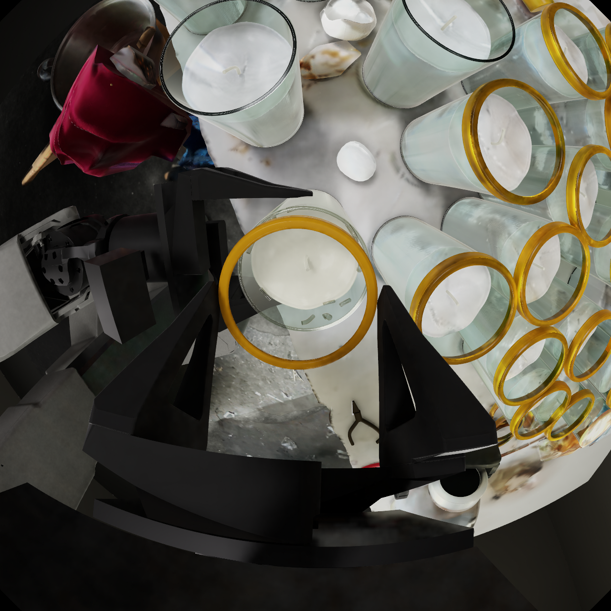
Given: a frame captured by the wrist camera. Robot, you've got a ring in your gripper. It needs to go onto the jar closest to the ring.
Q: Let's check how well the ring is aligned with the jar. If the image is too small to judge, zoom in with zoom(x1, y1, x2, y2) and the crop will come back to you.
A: zoom(210, 170, 440, 400)
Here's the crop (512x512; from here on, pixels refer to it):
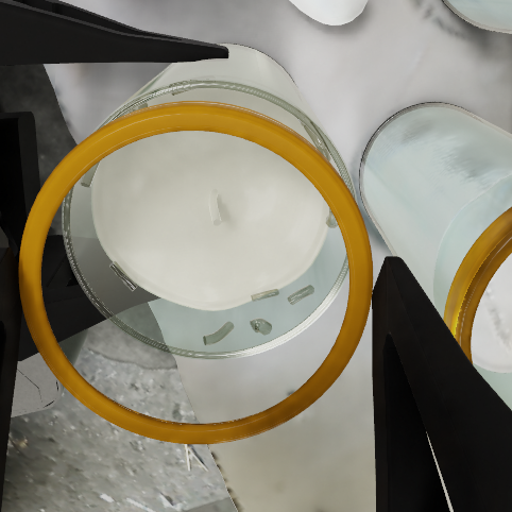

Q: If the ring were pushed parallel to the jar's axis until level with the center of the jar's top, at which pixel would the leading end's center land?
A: (198, 256)

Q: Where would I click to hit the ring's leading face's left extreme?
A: (26, 251)

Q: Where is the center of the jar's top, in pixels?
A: (208, 231)

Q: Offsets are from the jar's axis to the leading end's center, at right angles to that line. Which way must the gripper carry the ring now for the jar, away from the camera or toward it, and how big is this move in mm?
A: Toward the camera, 6.6 mm.

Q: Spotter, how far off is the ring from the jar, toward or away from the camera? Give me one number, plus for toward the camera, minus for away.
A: -6.6 mm

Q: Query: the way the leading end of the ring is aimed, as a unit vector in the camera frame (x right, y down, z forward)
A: [0.02, -0.33, 0.94]

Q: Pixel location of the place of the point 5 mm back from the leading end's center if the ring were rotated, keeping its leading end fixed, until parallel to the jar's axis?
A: (193, 287)

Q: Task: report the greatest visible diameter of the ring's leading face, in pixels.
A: 342

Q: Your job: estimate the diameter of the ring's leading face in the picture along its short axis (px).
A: 326

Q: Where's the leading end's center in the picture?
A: (195, 277)

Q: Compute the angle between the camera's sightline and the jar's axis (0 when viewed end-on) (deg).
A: 20.1

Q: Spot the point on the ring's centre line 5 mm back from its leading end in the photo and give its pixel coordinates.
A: (194, 284)

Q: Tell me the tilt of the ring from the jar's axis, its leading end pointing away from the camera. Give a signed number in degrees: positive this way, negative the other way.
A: +7.2

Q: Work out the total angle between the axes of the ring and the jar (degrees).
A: 7.2
